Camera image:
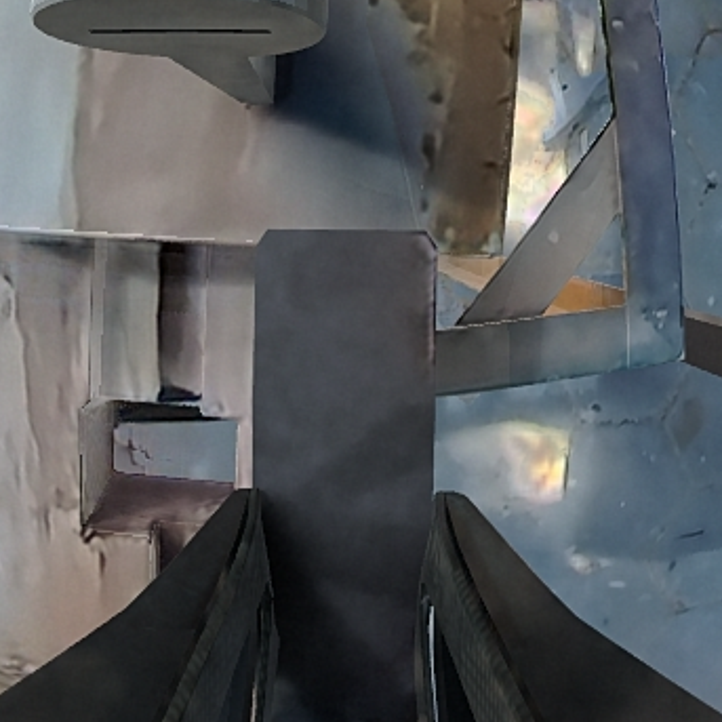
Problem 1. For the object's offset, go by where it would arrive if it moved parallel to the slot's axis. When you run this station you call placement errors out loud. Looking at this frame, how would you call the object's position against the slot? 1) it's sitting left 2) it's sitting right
2
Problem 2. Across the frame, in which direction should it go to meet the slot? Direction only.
left
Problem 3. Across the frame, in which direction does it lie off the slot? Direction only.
right
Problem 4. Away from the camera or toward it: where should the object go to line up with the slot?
Away from it
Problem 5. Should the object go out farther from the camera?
Yes
